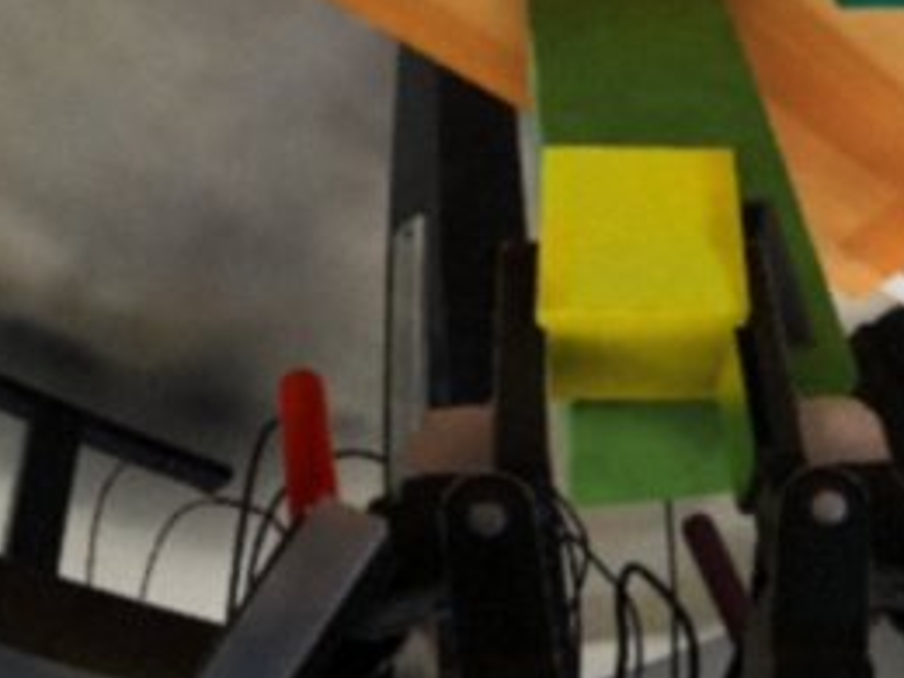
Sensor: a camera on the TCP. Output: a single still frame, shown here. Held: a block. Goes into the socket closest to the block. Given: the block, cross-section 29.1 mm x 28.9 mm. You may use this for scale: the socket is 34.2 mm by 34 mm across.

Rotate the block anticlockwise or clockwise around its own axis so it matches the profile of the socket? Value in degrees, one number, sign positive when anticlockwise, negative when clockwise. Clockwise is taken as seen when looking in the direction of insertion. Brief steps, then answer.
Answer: Across its leading end, its midline runs from (544, 321) to (717, 321)
Matched to the socket, that would run from (545, 329) to (716, 313)
So it's rolled about 6° clockwise
Final answer: +6

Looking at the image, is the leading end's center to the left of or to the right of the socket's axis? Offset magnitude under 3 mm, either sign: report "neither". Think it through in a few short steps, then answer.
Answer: Leading end at (631, 321), socket at (695, 276)
Gap along the axis ≈ 4.5 mm
Pushed straight in, it lands at (630, 337)
Its miss has a component of 57.5 px to the left
Scale that way ≈ 5.67 px/mm
Offset = 57.5 / 5.67 = 10.1 mm
Final answer: Left

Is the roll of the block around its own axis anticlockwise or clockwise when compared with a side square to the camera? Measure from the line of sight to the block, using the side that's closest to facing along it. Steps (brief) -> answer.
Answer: Across its leading end, its midline runs from (544, 321) to (717, 321)
Square to the camera, that would run from (545, 312) to (717, 329)
So it's rolled about 6° anticlockwise
Final answer: Anticlockwise

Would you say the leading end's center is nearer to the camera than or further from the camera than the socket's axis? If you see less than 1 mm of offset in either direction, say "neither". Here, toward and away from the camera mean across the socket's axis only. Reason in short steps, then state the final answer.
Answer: Leading end at (631, 321), socket at (695, 276)
Gap along the axis ≈ 4.5 mm
Pushed straight in, it lands at (630, 337)
Its miss has a component of 69.1 px nearer to the camera
Scale that way ≈ 4.43 px/mm
Offset = 69.1 / 4.43 = 15.6 mm
Final answer: Nearer

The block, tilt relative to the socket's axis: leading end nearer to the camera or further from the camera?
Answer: Further
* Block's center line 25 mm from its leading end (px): (639, 241)
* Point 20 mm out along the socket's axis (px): (708, 199)
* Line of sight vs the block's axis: 28°
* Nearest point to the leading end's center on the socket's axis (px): (698, 260)
